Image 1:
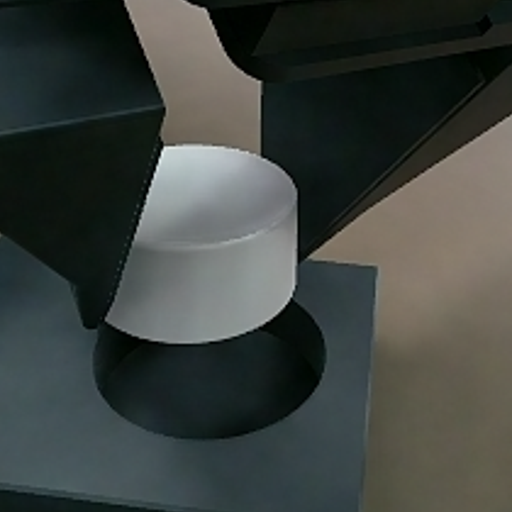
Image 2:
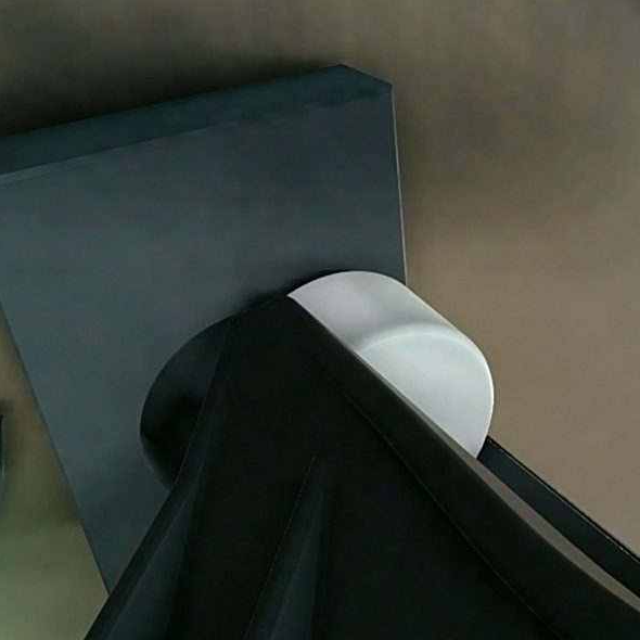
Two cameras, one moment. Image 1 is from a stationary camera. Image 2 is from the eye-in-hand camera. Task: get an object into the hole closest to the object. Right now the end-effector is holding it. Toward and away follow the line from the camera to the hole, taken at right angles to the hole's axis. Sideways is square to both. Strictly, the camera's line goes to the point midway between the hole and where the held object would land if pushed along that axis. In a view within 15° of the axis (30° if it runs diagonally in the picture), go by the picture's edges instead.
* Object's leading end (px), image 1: (193,279)
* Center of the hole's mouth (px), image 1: (211,349)
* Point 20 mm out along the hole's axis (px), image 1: (208,260)
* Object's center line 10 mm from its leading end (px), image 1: (191,234)
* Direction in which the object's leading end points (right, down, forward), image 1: [-0.04, 0.86, 0.50]
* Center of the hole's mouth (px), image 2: (259,410)
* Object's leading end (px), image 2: (334,374)
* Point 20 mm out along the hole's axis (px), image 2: (299,487)
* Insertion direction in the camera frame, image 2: [-0.39, -0.36, 0.85]
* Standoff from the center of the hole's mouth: 5.3 mm
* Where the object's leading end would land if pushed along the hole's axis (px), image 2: (322,358)
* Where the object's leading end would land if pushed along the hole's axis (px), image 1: (194,300)
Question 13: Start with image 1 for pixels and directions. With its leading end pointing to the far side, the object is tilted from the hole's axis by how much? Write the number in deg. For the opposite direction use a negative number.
-3
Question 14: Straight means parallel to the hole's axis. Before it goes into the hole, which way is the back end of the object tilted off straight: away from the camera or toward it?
The back end is tilted 3° away from the camera.
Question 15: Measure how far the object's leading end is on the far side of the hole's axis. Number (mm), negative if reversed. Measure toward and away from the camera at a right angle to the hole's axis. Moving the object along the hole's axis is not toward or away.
+14.2
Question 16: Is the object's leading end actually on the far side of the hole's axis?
Yes
